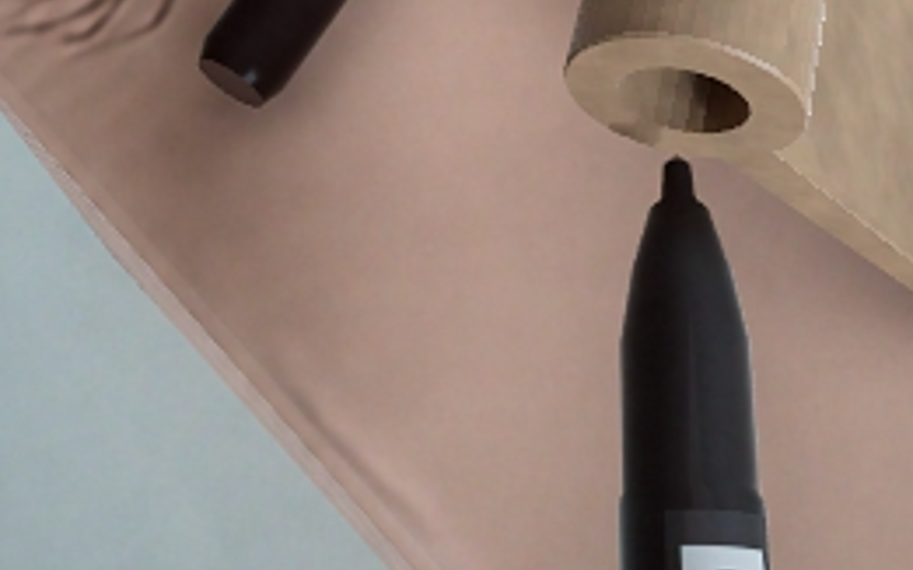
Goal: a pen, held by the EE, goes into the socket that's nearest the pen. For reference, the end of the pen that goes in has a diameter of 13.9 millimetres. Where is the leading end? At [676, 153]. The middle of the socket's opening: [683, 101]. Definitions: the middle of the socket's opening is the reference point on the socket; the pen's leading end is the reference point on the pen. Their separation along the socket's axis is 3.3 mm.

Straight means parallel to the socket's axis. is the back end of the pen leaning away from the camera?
yes
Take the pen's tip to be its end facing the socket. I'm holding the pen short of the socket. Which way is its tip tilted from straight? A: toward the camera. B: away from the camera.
A
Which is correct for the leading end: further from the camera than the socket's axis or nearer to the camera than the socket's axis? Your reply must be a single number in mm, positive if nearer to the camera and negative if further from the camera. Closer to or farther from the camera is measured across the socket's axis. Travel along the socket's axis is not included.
-6.7
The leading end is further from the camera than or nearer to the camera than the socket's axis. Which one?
Further
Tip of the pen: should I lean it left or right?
Right.
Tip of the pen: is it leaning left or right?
Left.
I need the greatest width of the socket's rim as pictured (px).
135 px
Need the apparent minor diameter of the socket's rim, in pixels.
61 px
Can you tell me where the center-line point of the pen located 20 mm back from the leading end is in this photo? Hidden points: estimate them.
[683, 328]
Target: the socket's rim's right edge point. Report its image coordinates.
[750, 115]
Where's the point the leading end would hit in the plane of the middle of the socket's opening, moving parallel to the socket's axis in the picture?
[681, 128]
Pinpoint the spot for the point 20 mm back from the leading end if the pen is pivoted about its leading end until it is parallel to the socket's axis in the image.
[643, 320]
